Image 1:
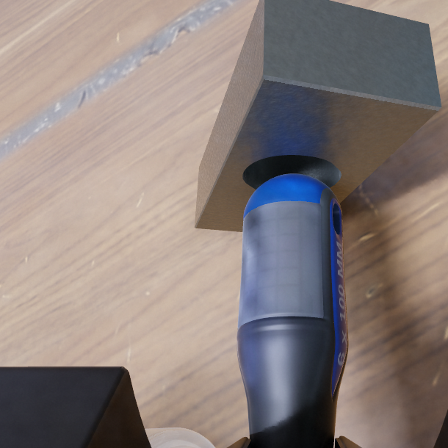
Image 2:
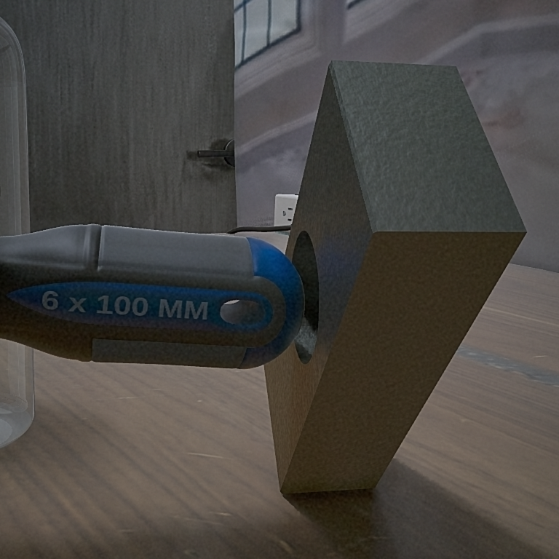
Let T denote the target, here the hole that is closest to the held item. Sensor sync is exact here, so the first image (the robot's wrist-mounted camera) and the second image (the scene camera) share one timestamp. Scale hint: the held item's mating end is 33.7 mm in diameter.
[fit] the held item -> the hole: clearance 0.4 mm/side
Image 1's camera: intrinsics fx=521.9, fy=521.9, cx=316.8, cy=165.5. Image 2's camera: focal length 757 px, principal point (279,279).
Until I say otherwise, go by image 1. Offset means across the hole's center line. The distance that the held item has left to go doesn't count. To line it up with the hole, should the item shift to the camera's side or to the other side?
the camera's side
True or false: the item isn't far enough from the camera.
False
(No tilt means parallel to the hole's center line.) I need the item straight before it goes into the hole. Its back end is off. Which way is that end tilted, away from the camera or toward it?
Toward the camera.
